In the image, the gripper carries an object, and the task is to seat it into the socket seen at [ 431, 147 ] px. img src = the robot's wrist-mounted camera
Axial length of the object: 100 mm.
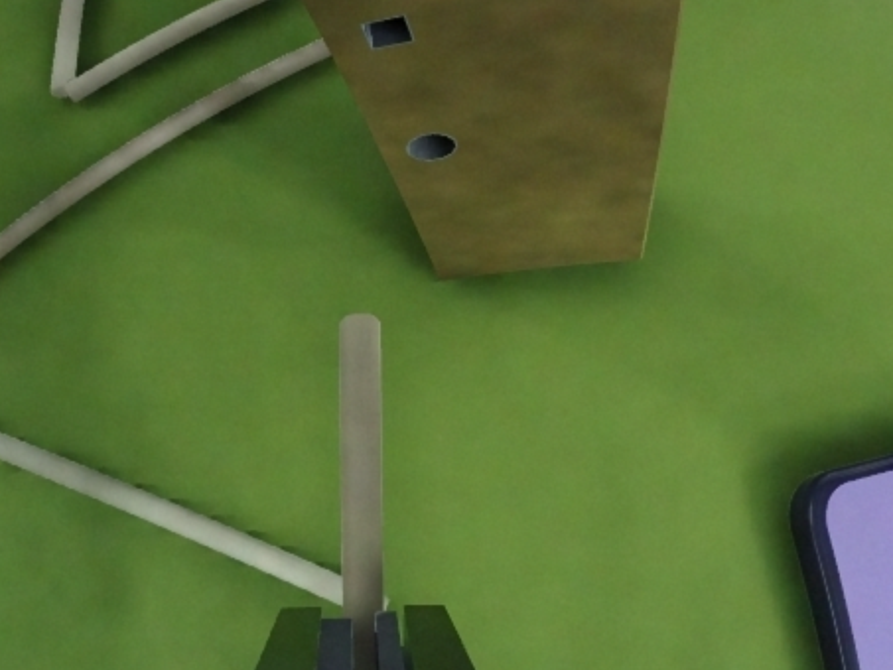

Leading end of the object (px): (359, 318)
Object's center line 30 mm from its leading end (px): (363, 603)
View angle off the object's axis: 71°
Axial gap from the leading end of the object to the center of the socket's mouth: 26 mm
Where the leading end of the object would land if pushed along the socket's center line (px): (340, 129)
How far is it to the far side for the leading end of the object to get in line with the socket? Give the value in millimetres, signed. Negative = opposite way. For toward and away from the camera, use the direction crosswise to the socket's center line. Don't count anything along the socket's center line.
6
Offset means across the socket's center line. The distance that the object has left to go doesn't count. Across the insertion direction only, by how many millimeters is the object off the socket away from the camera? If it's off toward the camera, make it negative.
-6 mm
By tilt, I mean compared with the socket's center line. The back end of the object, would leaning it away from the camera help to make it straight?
No
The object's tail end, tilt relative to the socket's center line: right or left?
Left
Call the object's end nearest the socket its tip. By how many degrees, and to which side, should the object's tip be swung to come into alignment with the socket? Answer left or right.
5 degrees, left
